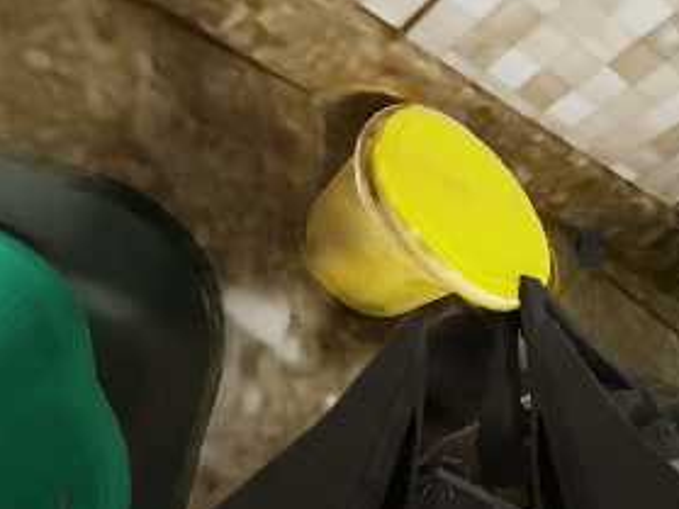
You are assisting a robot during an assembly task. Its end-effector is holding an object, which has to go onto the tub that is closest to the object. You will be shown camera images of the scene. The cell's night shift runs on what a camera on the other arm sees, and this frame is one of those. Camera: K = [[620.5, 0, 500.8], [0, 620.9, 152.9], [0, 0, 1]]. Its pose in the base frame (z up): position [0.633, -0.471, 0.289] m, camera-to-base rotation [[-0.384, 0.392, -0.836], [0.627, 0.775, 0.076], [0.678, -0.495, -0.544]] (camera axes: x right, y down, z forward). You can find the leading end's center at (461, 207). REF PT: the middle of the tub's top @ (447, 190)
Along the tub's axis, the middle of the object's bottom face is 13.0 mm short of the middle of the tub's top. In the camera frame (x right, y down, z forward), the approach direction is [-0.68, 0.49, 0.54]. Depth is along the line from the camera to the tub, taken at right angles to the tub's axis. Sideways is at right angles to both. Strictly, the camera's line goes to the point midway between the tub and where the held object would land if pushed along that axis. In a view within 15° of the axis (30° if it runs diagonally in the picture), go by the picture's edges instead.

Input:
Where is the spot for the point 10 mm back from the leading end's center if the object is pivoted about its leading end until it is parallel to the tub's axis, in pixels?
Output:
(473, 198)
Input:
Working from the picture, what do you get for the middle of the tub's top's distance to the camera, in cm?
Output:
34.1 cm
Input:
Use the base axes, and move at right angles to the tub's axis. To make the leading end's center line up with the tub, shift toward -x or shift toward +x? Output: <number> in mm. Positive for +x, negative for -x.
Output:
-16.4
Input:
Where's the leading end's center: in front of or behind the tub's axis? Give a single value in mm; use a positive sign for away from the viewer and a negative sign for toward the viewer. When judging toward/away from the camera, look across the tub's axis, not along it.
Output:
-15.2
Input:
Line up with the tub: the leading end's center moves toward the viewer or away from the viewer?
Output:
Away
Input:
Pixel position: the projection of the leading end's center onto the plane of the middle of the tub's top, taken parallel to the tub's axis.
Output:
(445, 218)
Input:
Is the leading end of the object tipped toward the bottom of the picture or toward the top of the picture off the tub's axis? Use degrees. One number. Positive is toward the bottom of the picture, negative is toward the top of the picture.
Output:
3
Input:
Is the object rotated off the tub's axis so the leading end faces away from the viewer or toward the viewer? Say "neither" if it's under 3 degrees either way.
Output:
Toward
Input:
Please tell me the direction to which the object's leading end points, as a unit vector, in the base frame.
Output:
[0.18, 0.04, -0.98]
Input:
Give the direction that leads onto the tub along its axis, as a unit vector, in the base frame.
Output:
[0.00, 0.00, -1.00]
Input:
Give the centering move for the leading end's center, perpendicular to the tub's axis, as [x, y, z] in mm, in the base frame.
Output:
[-16.4, -9.5, 0.0]
